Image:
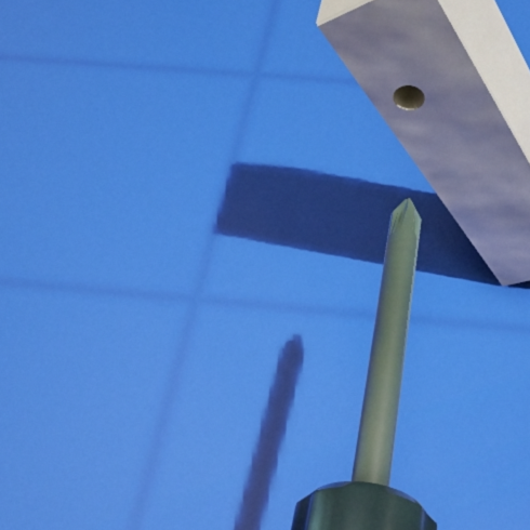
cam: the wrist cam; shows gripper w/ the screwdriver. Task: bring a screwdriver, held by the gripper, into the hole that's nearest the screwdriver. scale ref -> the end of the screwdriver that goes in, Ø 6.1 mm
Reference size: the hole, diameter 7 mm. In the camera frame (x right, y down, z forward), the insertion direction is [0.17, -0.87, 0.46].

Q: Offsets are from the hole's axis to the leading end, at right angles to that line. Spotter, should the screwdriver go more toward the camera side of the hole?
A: Yes

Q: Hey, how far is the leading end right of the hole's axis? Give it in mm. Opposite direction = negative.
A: 3.2

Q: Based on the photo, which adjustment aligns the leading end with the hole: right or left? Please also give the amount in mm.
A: 3.2 mm left

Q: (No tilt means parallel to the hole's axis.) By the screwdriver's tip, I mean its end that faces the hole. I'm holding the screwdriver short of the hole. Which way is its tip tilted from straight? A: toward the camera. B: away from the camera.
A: B

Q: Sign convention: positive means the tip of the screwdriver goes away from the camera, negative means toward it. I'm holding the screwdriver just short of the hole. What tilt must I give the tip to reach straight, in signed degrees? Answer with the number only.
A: -6

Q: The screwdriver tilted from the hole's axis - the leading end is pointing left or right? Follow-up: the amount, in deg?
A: 1° left
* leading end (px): (408, 200)
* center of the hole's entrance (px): (408, 98)
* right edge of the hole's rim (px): (424, 100)
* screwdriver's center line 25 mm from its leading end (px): (395, 294)
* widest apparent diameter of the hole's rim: 32 px
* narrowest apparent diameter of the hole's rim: 25 px
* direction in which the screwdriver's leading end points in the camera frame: [0.16, -0.82, 0.55]
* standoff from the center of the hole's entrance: 28.0 mm
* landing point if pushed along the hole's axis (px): (422, 102)
